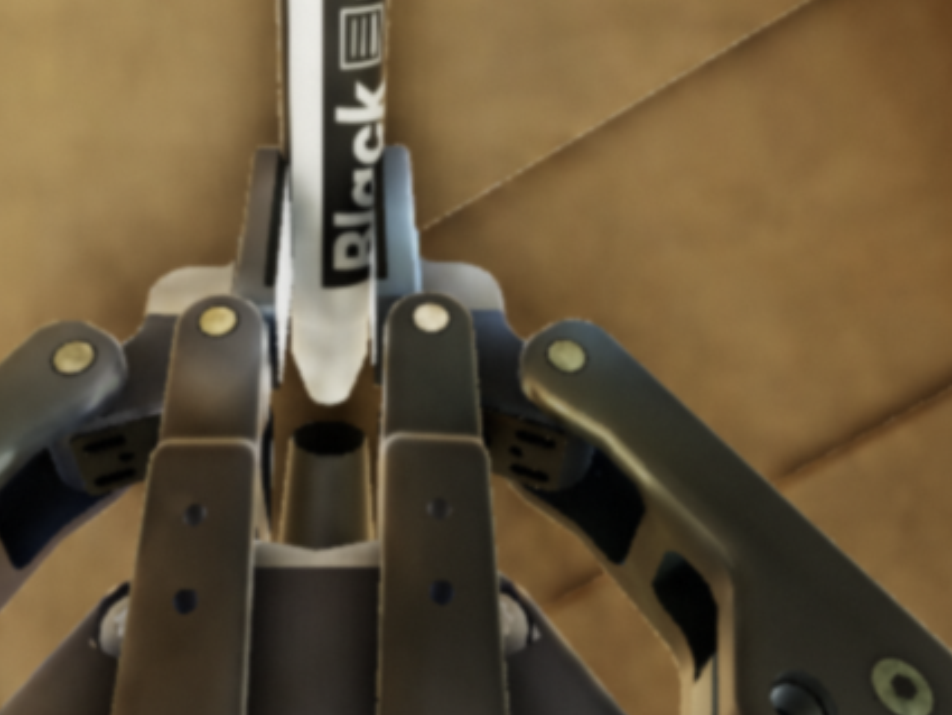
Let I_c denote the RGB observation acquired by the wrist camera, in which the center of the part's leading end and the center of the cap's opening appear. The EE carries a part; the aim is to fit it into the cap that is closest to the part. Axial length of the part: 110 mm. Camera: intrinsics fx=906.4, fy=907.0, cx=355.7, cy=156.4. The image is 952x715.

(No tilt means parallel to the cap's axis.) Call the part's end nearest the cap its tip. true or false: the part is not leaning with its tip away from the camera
false
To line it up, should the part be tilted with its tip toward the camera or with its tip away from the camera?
Tilt it 13.7° with its tip toward the camera.
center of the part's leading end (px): [329, 390]
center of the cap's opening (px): [328, 438]
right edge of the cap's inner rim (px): [365, 439]
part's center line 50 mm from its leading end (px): [331, 155]
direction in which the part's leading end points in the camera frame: [-0.02, 0.92, 0.40]
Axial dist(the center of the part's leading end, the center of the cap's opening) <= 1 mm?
no
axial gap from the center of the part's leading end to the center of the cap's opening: 11.0 mm
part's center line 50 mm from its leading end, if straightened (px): [335, 137]
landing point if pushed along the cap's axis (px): [327, 443]
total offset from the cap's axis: 2.1 mm
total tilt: 13.7 degrees
